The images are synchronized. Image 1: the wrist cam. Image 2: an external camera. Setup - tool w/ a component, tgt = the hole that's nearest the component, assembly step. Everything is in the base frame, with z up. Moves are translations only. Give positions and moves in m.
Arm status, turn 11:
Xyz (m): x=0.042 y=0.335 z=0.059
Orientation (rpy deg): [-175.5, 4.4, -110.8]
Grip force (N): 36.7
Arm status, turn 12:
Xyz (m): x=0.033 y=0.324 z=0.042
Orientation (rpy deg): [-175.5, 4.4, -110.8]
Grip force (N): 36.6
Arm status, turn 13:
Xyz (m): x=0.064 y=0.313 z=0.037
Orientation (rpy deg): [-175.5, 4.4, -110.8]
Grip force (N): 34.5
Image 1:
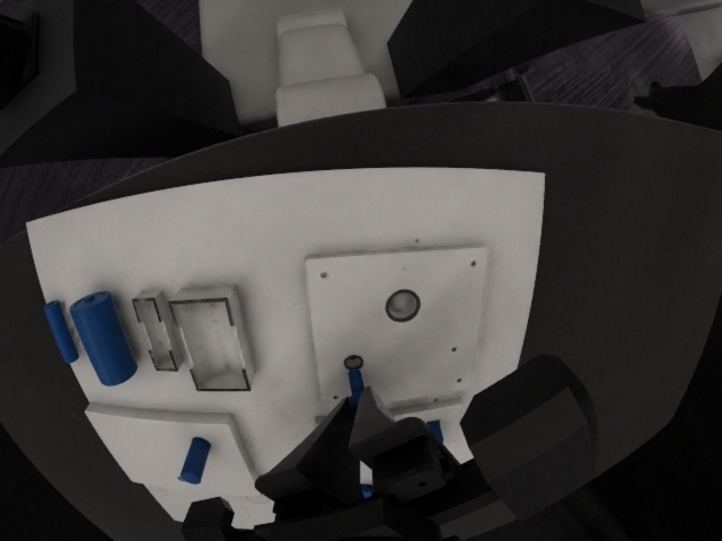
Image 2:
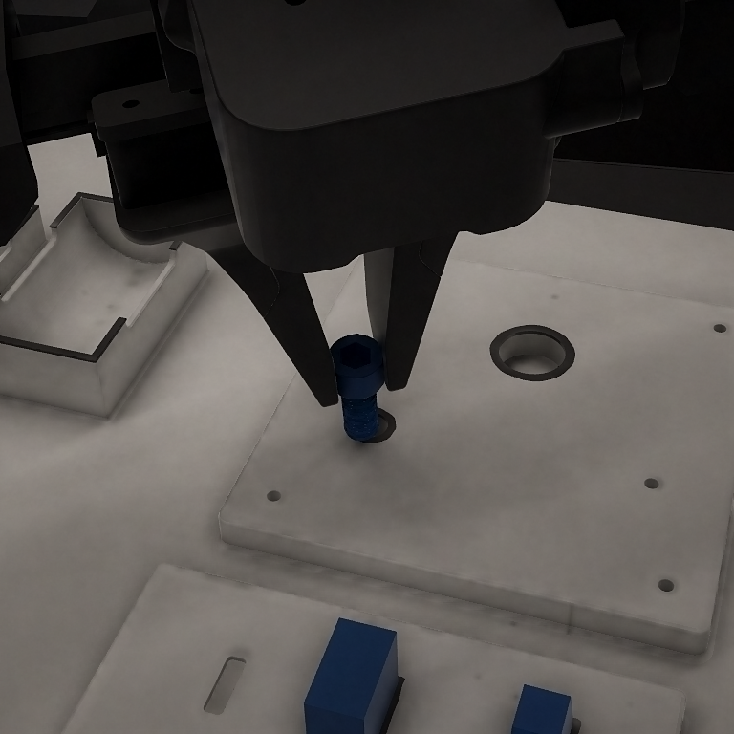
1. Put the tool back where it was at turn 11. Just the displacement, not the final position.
x=-0.022 y=0.022 z=0.022

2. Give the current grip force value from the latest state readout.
34.5 N

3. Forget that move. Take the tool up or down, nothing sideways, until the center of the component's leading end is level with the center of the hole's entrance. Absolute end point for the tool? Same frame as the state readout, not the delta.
x=0.064 y=0.313 z=0.033
